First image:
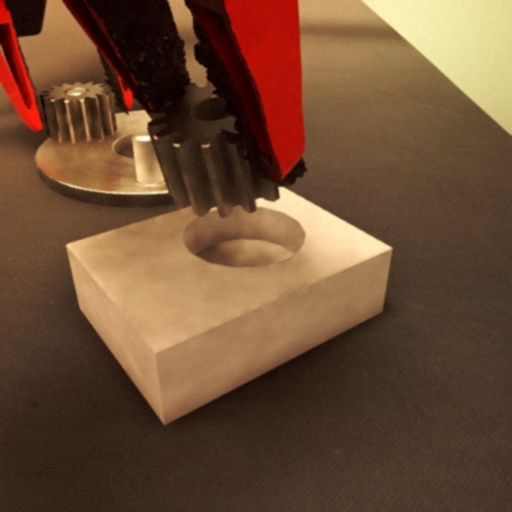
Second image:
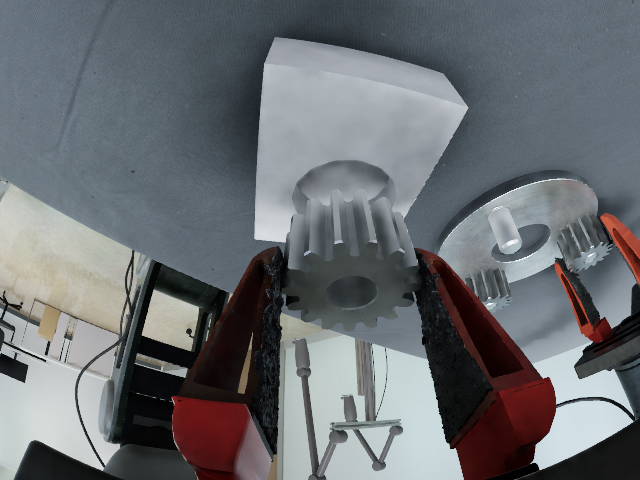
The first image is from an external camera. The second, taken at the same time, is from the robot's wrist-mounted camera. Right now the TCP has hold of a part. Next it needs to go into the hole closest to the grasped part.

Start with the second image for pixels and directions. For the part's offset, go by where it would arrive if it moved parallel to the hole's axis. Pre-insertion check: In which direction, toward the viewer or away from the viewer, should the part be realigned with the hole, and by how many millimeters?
Away from the viewer, 6.0 mm

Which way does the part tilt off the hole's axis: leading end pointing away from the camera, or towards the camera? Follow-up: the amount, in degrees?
14° away

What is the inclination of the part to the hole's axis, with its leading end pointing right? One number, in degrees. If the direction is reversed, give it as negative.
-1

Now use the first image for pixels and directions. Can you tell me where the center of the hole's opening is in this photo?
(244, 233)

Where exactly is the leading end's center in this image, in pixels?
(232, 177)

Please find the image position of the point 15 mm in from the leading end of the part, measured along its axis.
(223, 136)

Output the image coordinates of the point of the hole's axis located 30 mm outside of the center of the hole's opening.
(243, 153)

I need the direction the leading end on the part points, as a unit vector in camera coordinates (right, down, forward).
[0.16, 0.73, 0.67]

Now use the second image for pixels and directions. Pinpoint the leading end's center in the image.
(346, 238)

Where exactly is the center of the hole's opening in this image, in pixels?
(344, 199)

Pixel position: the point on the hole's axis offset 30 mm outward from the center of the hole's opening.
(349, 261)

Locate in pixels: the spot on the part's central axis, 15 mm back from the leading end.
(349, 269)

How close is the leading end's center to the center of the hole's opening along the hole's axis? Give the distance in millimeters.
23.9 mm

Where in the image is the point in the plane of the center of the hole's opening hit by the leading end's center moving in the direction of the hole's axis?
(343, 190)

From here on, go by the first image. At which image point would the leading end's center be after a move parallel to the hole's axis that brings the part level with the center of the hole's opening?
(234, 240)
